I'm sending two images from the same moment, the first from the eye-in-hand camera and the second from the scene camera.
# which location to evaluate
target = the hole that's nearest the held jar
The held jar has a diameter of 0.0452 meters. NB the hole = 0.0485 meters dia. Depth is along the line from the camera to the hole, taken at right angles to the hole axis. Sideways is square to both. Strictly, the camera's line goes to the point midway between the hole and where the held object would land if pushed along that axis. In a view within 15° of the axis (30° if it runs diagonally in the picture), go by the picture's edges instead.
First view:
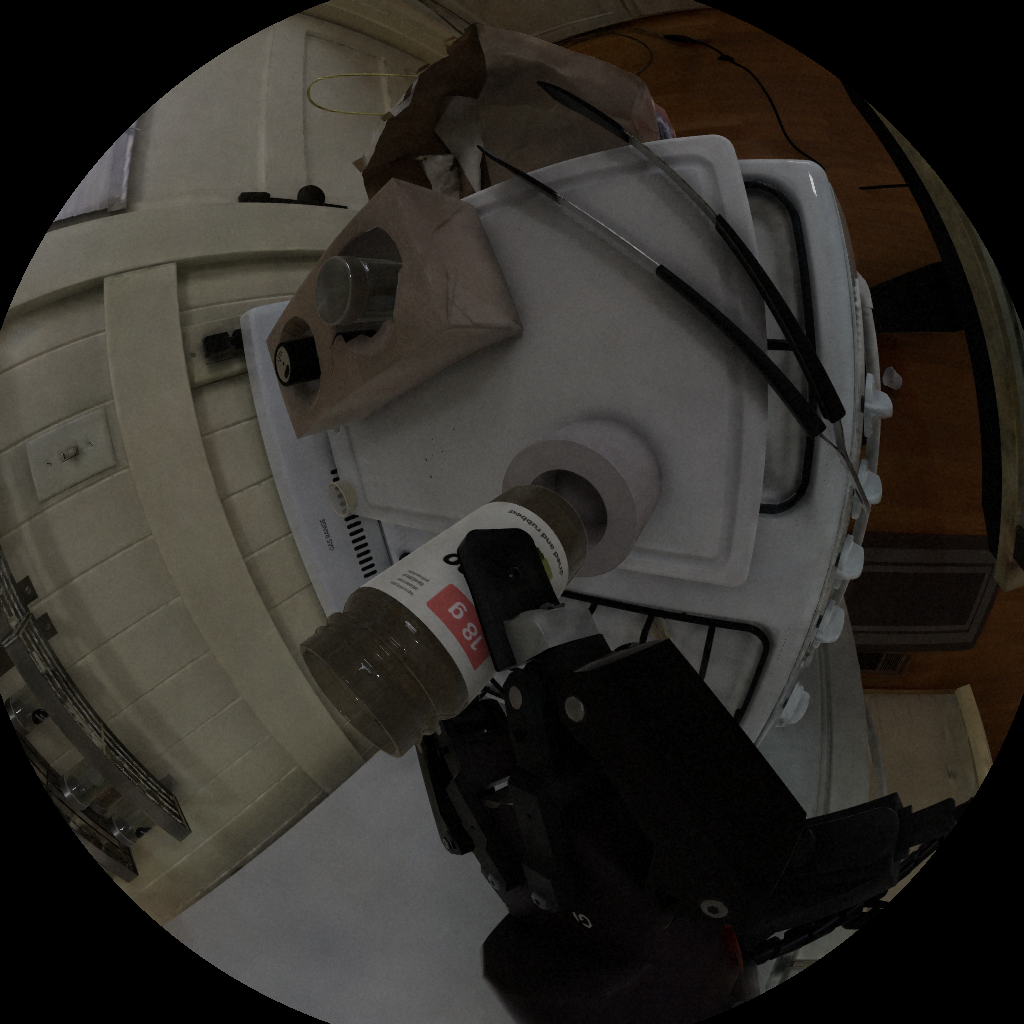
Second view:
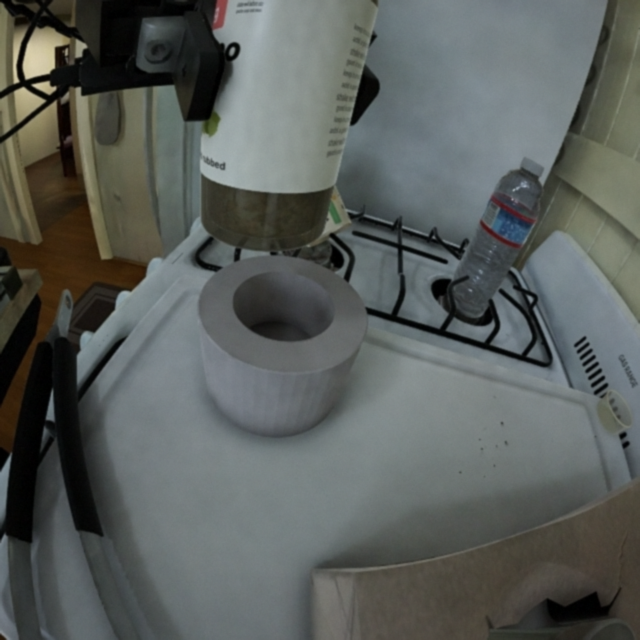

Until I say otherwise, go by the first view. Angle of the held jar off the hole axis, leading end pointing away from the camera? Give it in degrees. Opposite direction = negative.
0
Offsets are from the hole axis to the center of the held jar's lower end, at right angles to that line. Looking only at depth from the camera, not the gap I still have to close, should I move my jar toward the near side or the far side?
Toward the far side.
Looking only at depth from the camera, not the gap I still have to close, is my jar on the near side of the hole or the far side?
It's on the near side.
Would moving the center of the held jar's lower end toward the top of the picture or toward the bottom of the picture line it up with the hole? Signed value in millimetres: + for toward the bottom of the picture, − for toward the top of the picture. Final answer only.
0.7
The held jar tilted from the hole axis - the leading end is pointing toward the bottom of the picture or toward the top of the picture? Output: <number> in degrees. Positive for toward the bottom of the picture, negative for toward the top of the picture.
0
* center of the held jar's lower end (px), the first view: (539, 533)
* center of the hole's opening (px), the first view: (564, 512)
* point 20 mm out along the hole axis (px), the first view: (547, 528)
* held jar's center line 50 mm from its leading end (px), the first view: (465, 600)
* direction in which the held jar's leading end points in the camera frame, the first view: [0.53, -0.40, 0.75]
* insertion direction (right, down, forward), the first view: [0.54, -0.39, 0.75]
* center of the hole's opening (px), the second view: (284, 302)
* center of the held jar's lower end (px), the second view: (262, 222)
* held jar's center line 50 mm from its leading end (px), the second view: (282, 82)
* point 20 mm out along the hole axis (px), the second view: (290, 267)
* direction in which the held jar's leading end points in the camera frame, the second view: [-0.19, 0.71, 0.68]
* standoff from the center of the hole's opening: 44.2 mm
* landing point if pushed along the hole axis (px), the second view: (254, 310)
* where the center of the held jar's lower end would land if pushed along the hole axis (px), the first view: (581, 495)
